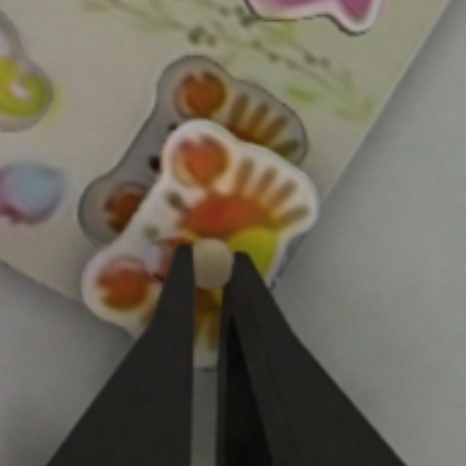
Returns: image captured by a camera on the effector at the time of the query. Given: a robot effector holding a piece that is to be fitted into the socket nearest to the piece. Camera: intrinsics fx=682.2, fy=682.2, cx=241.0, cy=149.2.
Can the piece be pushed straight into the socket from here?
Not yet. Tilt the piece's rear end 2° right and 5° toward the top of the picture, pivoting on its leading end. Shift the piece 16.0 mm toward the top of the picture. Then slide it straight in.
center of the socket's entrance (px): (194, 177)
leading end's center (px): (200, 242)
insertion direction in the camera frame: [-0.20, -0.04, 0.98]
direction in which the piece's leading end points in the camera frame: [-0.16, -0.13, 0.98]
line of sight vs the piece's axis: 16°
